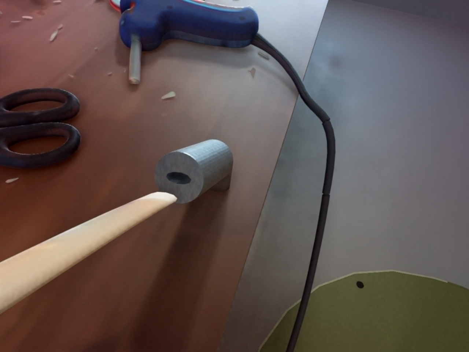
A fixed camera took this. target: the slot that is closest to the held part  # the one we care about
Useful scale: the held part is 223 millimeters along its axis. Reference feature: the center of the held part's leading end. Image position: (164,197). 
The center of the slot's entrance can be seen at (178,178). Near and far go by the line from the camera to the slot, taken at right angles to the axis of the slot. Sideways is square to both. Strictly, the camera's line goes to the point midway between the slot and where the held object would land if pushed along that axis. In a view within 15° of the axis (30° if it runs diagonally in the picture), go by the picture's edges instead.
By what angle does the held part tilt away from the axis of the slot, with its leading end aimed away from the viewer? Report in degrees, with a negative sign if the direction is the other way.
3
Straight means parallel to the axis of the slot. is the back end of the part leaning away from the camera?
no
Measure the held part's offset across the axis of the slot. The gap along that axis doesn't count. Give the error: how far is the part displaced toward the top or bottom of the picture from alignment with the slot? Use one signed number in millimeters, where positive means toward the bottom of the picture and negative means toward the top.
+3.5 mm
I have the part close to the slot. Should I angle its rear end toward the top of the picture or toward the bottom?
Bottom
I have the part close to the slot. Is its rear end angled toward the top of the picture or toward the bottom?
Top
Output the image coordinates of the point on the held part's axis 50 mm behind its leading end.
(59,246)
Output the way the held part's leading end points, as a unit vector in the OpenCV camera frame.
[0.22, -0.14, 0.96]
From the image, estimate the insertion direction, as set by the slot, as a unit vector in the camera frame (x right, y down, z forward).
[0.25, -0.21, 0.95]
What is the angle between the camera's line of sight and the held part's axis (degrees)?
27 deg
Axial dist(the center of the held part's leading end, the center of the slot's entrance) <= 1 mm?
No
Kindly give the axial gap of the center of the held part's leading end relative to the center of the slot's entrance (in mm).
16.2 mm
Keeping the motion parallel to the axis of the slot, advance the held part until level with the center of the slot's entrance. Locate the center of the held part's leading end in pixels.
(182,186)
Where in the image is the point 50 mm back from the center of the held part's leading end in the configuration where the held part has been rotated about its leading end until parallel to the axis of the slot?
(56,261)
